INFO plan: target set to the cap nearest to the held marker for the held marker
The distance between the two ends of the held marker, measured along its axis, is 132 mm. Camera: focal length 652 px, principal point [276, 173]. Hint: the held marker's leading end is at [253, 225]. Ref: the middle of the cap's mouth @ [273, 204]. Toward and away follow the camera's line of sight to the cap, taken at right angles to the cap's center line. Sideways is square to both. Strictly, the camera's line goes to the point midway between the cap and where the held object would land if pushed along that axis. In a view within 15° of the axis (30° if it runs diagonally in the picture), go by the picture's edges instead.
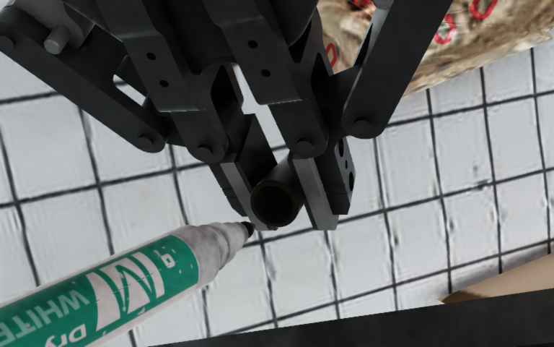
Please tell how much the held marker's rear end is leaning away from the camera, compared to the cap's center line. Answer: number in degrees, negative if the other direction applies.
-0.9
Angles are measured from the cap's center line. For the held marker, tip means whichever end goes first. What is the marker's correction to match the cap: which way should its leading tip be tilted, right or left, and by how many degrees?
Left, 14.4 degrees
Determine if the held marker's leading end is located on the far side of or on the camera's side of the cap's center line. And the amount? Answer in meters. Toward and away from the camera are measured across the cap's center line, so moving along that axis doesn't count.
camera's side, 0.0023 m
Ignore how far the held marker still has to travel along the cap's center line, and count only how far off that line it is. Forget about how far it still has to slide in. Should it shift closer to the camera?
No
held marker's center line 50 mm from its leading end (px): [134, 285]
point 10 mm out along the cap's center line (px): [262, 218]
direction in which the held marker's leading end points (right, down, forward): [0.49, -0.19, 0.85]
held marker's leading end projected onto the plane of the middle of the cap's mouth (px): [275, 198]
